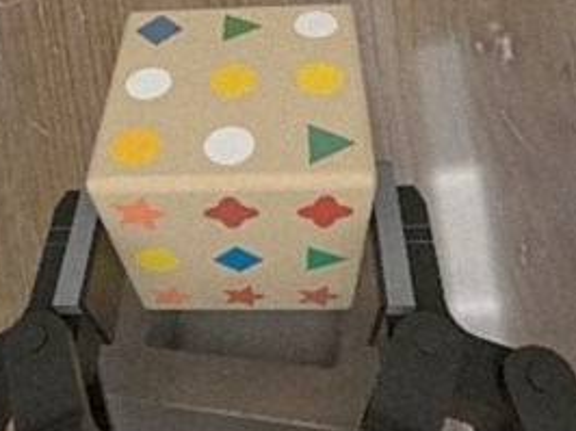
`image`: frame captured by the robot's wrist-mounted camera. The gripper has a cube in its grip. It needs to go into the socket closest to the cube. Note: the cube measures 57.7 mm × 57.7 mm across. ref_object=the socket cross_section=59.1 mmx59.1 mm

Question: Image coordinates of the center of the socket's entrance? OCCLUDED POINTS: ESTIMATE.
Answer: (256, 288)
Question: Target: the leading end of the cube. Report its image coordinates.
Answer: (248, 224)
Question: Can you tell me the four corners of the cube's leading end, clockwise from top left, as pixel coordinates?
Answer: (167, 154), (336, 151), (351, 311), (144, 311)
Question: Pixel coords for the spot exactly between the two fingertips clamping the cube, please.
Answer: (239, 192)
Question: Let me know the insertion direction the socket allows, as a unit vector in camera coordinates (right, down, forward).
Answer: [0.09, 0.84, 0.53]
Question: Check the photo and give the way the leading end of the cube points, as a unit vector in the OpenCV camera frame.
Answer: [0.07, 0.60, 0.80]
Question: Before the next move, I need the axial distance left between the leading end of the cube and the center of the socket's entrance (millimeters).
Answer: 28.7
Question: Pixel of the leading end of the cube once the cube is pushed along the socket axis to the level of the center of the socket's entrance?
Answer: (256, 294)
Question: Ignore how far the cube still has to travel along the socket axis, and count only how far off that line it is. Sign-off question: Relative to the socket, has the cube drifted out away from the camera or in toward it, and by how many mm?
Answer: In toward the camera, 2.9 mm
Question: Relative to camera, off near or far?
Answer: Near
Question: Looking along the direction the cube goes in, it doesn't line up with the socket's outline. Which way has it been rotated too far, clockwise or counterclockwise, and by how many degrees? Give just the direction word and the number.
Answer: counterclockwise 10
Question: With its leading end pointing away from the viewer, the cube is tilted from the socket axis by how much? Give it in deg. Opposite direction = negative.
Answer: 21
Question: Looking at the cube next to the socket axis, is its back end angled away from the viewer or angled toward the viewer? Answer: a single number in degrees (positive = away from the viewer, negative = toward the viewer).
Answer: -21
